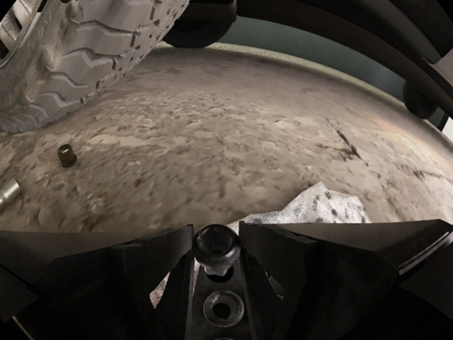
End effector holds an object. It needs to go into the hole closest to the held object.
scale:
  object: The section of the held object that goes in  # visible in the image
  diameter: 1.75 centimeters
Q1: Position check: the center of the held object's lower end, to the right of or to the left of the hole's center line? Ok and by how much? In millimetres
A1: left, 2.5 mm

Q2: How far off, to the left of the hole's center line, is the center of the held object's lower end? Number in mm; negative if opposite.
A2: 2.5

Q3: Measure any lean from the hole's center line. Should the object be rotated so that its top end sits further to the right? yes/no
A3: yes

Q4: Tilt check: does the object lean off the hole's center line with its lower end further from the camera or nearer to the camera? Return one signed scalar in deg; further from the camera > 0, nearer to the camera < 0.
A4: 1.5

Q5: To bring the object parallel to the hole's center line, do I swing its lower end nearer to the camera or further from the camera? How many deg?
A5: nearer, 1.5°

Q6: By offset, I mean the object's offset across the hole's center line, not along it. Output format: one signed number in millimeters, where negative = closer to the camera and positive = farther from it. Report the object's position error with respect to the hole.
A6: -2.9

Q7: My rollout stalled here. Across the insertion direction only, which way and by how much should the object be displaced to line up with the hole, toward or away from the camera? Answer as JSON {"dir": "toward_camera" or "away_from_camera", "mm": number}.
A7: {"dir": "away_from_camera", "mm": 2.9}
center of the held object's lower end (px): (216, 262)
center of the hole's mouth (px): (219, 269)
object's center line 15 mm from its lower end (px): (216, 252)
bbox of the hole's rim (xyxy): [204, 256, 233, 282]
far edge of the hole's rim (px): (222, 257)
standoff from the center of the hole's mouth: 18.9 mm
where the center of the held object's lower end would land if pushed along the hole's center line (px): (214, 272)
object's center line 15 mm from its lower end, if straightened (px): (219, 252)
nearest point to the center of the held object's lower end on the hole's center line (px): (222, 259)
